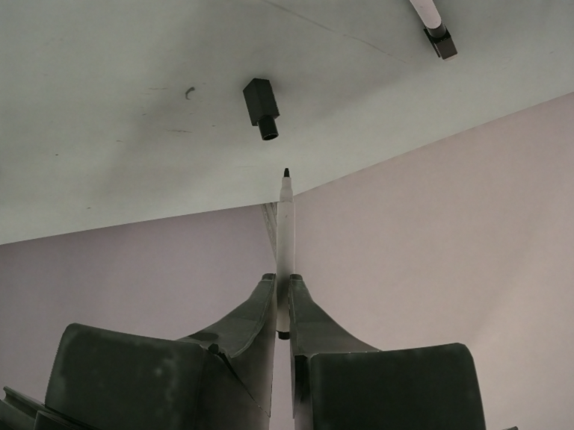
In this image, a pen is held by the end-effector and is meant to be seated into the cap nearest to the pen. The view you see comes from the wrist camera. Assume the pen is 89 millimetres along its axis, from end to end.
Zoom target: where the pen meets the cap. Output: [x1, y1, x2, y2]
[200, 120, 330, 250]
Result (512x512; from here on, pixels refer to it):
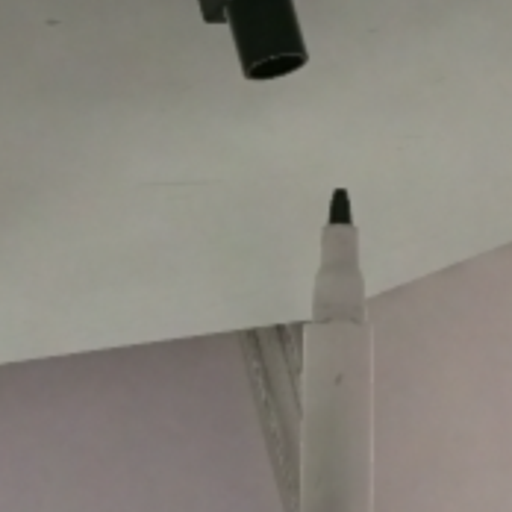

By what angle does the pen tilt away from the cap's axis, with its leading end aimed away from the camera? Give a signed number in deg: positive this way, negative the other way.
1

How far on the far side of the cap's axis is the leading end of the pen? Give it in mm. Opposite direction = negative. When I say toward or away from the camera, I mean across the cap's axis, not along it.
2

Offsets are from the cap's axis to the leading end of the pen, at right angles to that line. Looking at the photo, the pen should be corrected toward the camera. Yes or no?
Yes

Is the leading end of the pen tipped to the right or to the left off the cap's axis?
Right

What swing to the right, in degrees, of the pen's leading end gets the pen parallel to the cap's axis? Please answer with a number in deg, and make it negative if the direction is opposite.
-16

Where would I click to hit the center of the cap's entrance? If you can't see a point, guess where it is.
x=276, y=67

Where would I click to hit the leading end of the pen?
x=340, y=188

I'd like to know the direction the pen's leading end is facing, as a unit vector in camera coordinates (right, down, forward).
[0.01, -1.00, 0.08]

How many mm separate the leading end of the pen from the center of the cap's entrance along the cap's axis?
18 mm

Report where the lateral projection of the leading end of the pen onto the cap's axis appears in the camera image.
x=312, y=192

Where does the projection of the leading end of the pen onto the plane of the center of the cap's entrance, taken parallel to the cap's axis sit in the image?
x=304, y=65
